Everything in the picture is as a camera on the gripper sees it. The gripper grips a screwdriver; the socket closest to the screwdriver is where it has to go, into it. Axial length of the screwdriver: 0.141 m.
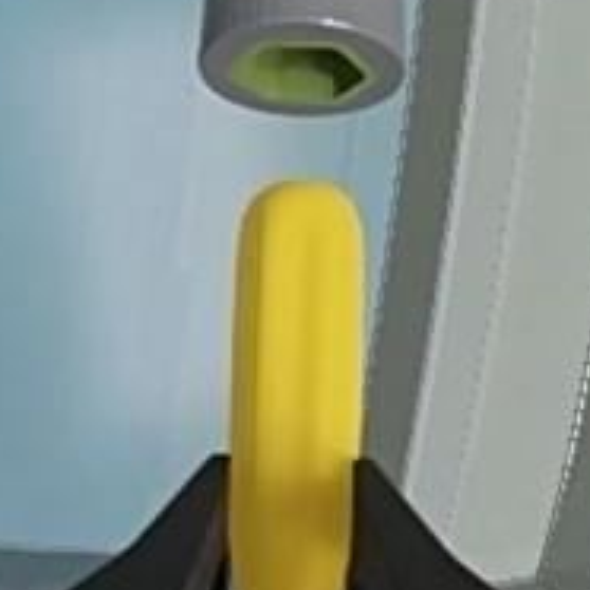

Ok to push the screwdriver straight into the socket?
Not yet. Shift the screwdriver 1.7 mm towards the camera. Then slide it straight in.
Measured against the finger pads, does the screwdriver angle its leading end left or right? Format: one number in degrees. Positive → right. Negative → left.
0
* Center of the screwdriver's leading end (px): [301, 186]
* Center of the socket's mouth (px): [301, 75]
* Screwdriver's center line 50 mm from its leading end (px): [291, 530]
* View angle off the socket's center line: 63°
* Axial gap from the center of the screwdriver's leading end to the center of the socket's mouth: 17.7 mm
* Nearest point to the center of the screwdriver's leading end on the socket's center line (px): [297, 182]
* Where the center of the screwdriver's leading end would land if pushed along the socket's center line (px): [304, 79]
